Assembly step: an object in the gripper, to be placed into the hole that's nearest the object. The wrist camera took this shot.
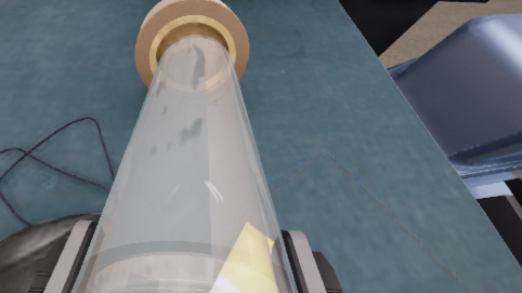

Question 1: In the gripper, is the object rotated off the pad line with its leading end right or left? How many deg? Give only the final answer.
0°
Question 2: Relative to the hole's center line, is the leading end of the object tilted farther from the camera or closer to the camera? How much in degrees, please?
Farther, 2°
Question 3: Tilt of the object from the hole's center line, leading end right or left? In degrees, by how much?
Right, 7°
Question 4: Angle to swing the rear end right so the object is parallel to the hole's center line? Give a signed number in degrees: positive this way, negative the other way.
+7
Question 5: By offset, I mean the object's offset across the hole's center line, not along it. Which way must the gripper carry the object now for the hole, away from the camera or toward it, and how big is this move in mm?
Toward the camera, 5 mm.
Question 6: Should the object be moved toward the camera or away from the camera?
toward the camera
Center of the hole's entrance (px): (192, 60)
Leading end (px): (195, 70)
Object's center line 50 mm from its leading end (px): (194, 100)
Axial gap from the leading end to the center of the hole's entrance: 13 mm
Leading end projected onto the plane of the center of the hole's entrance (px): (194, 64)
